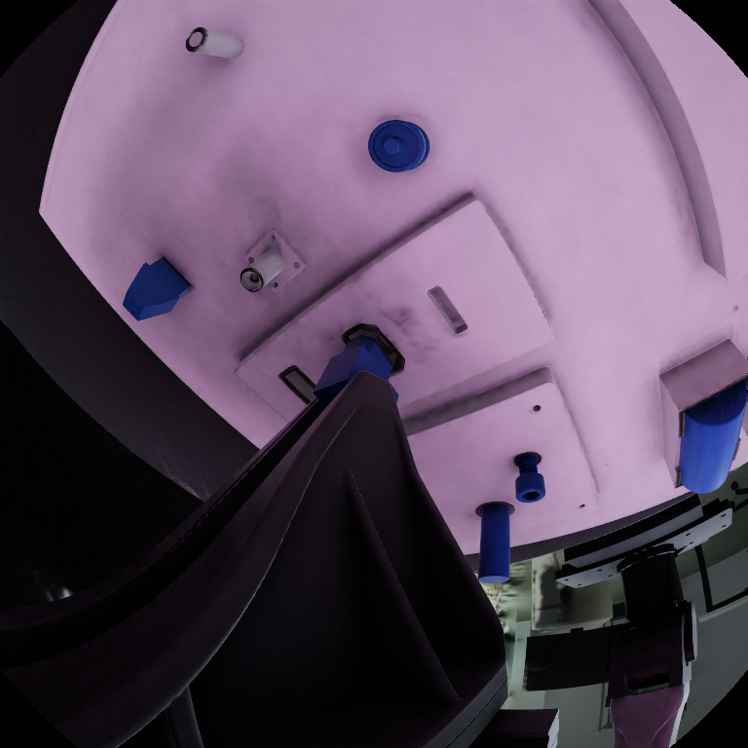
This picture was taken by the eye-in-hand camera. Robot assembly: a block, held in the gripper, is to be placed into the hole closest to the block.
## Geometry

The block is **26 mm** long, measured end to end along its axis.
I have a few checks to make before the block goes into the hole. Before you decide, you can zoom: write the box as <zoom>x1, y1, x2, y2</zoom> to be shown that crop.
<zoom>320, 300, 420, 400</zoom>
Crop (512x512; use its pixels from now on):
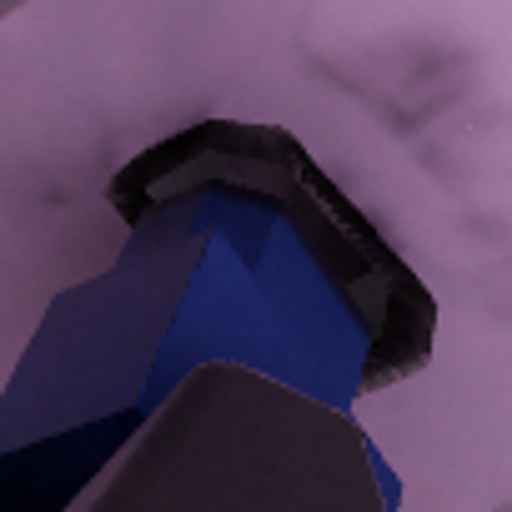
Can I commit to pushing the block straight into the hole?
Yes. It's lined up and straight, so guide it straight in.
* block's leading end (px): (272, 287)
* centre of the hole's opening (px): (280, 258)
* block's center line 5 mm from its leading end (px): (254, 334)
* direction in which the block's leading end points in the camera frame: [0.22, -0.62, 0.75]
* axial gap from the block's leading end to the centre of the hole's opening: 2.9 mm
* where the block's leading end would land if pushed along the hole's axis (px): (281, 261)
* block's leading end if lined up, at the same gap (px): (271, 284)
